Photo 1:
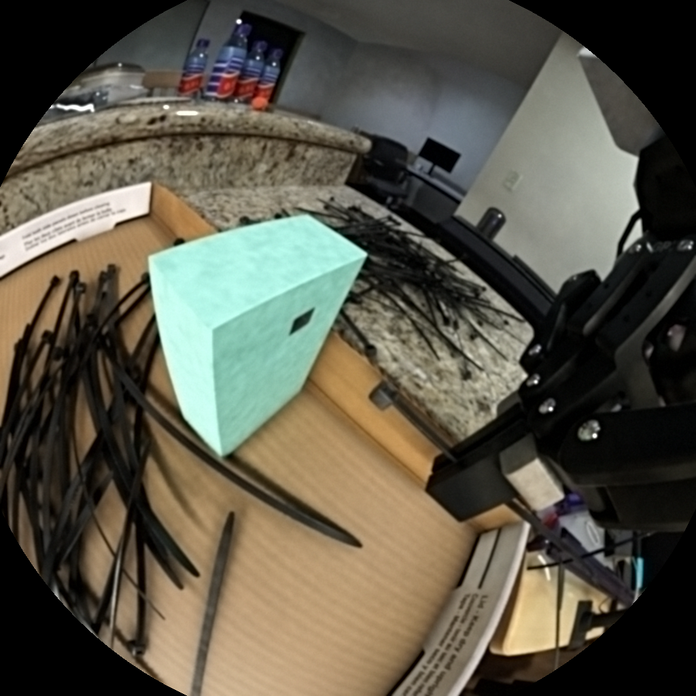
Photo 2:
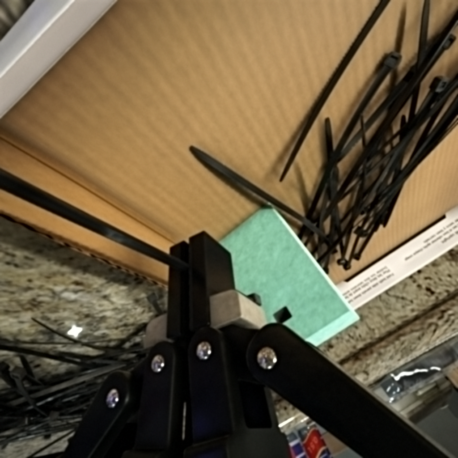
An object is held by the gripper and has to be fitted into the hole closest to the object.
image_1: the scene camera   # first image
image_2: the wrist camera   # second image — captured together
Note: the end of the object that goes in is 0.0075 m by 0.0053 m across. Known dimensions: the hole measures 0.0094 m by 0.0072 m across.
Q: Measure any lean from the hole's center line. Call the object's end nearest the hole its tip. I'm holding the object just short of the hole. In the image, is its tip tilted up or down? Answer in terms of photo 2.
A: Down

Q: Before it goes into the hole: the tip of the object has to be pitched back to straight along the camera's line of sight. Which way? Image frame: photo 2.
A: Away from the lens

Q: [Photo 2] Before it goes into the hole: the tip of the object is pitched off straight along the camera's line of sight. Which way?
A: Toward the lens

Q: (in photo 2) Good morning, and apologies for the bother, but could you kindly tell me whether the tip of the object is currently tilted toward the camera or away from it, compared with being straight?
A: Toward

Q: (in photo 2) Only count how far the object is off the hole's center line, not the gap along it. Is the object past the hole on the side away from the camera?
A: Yes

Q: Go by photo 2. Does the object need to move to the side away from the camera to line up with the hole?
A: No

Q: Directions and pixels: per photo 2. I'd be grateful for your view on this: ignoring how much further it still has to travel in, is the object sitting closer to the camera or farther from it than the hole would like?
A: farther

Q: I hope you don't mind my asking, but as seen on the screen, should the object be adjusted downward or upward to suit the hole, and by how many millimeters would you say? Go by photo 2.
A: Downward, 1 mm

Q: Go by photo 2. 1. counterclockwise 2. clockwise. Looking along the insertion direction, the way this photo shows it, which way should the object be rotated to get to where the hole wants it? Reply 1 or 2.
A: 1

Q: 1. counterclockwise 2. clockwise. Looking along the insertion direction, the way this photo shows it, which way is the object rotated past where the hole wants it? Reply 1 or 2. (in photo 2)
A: 2
